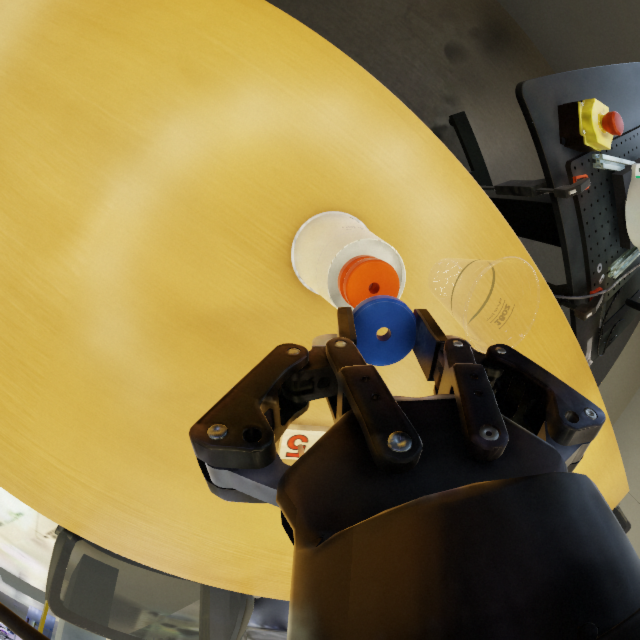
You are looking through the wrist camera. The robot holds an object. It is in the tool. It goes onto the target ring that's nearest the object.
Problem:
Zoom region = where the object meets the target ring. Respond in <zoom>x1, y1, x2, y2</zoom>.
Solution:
<zoom>270, 230, 440, 400</zoom>
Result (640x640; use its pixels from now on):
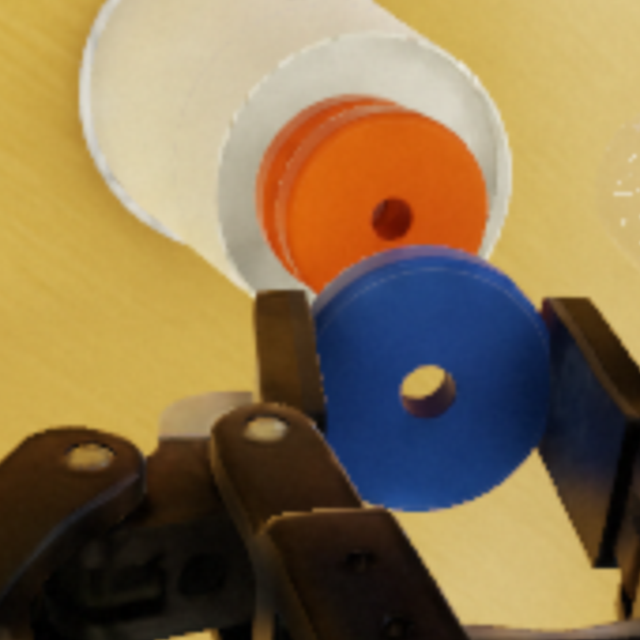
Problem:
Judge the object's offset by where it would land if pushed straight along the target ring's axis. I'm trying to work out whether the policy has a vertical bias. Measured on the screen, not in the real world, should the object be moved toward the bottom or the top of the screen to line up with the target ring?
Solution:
Top
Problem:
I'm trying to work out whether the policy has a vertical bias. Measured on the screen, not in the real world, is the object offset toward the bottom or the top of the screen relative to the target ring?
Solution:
Bottom
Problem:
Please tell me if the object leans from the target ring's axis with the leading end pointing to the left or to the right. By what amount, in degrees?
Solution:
10.7 degrees right
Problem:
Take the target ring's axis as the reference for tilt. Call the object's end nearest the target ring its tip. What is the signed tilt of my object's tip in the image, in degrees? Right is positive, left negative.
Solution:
10.7°
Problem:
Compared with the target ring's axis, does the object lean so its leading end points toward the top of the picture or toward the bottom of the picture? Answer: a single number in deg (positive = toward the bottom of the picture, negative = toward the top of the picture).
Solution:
+2.7
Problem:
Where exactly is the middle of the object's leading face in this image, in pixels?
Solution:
(416, 368)
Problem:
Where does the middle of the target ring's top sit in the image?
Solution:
(392, 219)
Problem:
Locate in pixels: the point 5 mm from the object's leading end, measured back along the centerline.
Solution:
(422, 380)
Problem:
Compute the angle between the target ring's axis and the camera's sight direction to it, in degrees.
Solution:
24.9
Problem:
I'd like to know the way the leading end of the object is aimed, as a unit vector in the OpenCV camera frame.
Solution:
[0.01, -0.31, 0.95]
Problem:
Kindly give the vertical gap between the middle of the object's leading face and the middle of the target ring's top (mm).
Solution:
40
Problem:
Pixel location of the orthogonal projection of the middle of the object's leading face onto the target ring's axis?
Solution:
(484, 294)
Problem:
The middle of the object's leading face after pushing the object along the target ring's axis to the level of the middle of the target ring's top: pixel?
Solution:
(336, 281)
